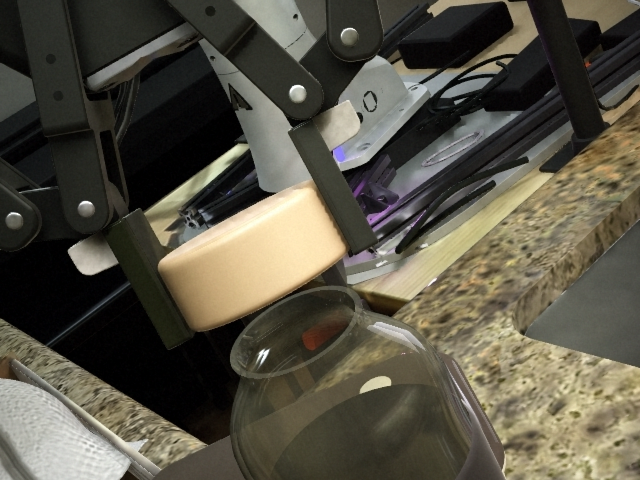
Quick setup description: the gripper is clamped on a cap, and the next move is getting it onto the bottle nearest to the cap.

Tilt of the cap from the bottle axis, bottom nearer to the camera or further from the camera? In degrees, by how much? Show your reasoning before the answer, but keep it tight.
If it were straight, the cap would be seen about 65° from end-on
It's seen about 82° from end-on
Its upper end leans 82 - 65 = 17° further from the camera, so its bottom points nearer to the camera
Answer: nearer, 17 degrees

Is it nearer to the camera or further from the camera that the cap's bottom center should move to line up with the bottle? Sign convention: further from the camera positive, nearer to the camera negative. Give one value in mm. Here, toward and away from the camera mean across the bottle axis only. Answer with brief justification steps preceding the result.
Bottom at (273, 287), bottle at (294, 329)
Gap along the axis ≈ 15.9 mm
Pushed straight on, it lands at (298, 332)
Its miss has a component of 4.3 px nearer to the camera
Scale that way ≈ 1.67 px/mm
Offset = 4.3 / 1.67 = 2.6 mm
Answer: 2.6

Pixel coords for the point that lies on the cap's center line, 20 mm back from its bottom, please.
(238, 223)

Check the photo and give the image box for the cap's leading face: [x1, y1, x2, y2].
[193, 243, 354, 334]

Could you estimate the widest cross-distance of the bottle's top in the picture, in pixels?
146 px

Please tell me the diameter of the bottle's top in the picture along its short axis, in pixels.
68 px

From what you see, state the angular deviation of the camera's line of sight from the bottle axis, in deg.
62 degrees

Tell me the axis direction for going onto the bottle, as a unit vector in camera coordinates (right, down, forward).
[0.42, 0.81, 0.41]

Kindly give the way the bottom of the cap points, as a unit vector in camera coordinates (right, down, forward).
[0.47, 0.87, 0.12]
